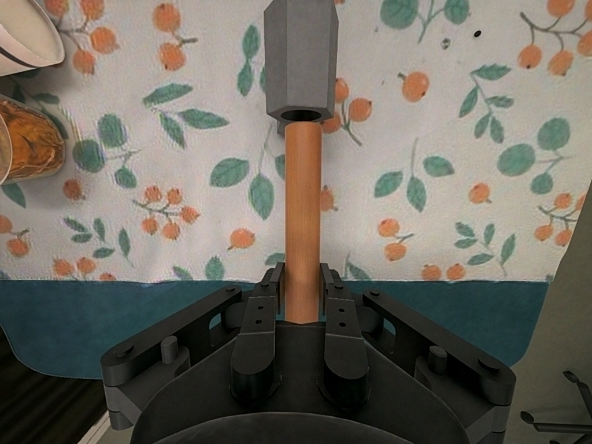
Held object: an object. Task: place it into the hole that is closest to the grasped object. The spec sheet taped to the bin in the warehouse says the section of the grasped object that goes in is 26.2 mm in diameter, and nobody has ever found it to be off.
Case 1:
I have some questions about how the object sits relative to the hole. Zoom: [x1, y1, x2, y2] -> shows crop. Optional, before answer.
[200, 50, 400, 250]
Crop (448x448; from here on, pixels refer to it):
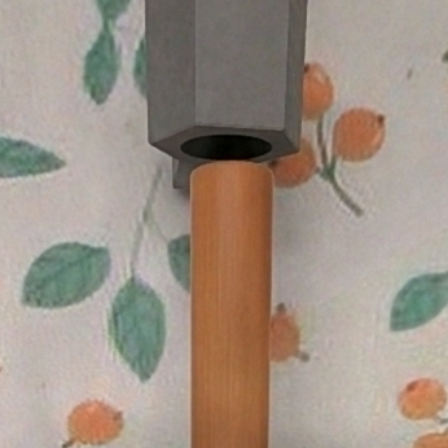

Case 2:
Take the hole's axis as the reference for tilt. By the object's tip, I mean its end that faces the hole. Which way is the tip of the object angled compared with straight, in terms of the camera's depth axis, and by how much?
Away from the camera, 4.6°

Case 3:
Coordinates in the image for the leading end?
(231, 173)

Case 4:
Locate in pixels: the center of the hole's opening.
(226, 148)

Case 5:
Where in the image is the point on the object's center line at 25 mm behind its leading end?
(231, 258)

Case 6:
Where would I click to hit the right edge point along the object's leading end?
(274, 173)

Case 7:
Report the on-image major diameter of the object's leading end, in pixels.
83

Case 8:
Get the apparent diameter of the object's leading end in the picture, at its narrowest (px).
26

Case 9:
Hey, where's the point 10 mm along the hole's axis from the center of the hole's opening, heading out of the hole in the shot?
(225, 185)

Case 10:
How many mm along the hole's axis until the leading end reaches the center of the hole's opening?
6.7 mm

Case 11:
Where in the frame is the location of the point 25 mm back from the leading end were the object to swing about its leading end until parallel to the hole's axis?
(230, 259)

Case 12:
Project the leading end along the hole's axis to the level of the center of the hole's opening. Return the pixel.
(232, 149)
